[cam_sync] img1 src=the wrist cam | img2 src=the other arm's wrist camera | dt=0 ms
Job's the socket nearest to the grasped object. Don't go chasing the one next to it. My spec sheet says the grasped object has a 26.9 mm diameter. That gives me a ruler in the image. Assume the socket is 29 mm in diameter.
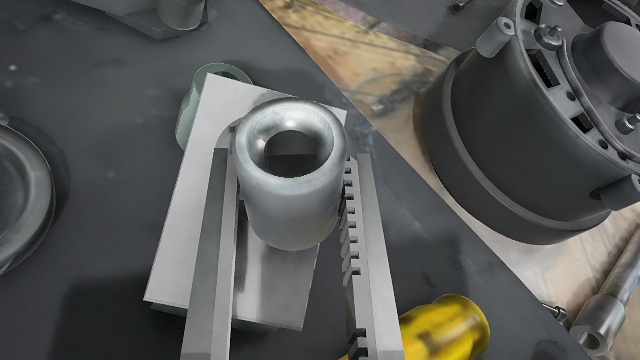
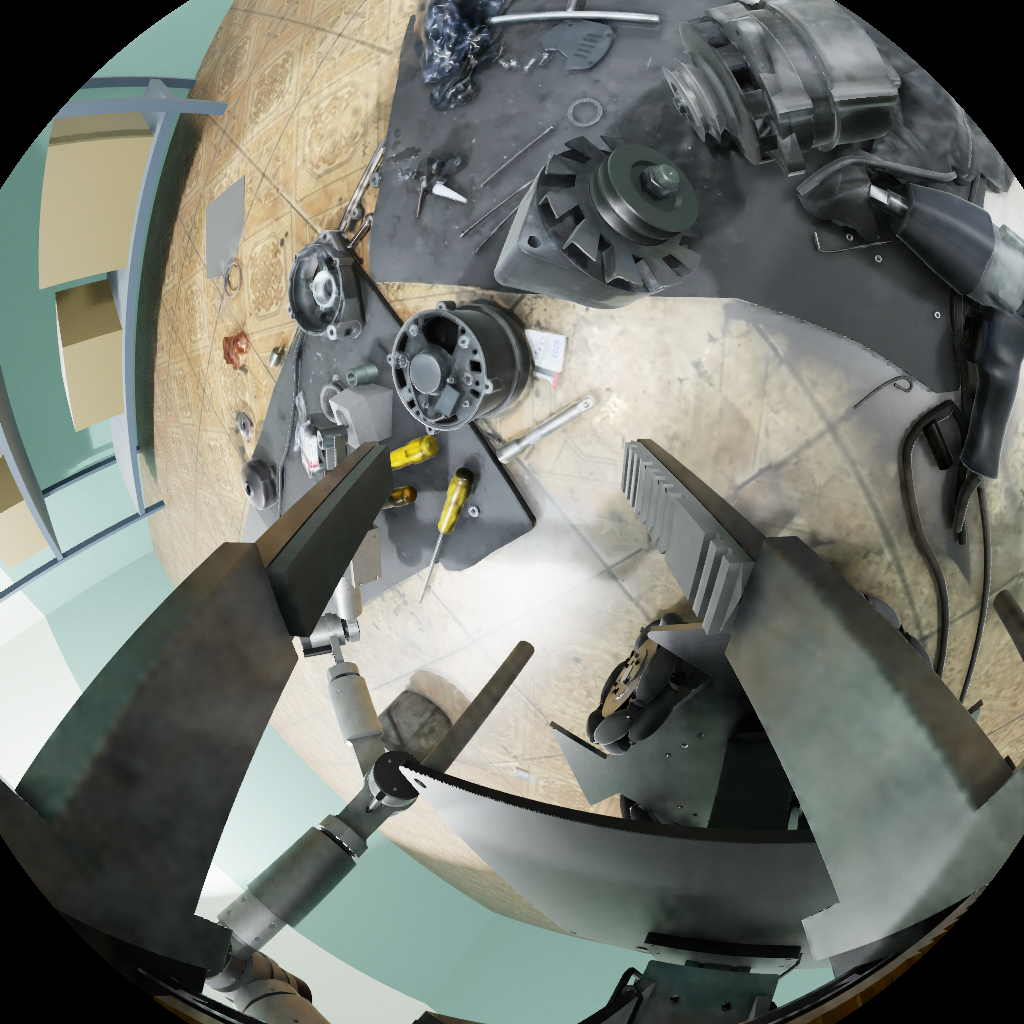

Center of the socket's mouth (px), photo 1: (260, 158)
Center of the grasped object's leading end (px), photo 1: (293, 207)
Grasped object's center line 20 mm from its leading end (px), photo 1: (291, 172)
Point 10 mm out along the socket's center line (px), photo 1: (263, 150)
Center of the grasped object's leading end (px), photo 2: (344, 434)
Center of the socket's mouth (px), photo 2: (342, 418)
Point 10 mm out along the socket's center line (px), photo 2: (336, 422)
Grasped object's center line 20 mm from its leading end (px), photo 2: (330, 437)
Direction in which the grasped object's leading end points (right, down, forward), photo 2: [0.76, -0.27, 0.60]
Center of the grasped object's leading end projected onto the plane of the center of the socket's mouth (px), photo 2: (350, 430)
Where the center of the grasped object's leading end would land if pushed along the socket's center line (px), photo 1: (288, 211)

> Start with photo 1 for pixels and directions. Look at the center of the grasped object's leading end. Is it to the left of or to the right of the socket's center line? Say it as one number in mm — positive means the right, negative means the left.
9.2

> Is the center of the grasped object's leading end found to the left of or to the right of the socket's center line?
Right

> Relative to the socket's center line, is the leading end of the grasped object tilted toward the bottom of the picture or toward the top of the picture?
Down

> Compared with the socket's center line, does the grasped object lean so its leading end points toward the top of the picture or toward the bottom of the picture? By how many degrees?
19.6 deg down

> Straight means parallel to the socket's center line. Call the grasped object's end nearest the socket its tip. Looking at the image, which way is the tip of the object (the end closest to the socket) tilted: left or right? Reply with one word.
right

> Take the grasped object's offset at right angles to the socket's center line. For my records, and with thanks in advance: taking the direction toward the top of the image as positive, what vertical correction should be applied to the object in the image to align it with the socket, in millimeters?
+16.6 mm

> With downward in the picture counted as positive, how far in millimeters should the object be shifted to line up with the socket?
-16.6 mm

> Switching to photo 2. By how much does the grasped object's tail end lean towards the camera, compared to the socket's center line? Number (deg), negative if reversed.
-1.2

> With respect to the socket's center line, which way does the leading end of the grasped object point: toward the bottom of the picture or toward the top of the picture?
Down

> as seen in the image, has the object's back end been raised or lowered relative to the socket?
it's been raised.
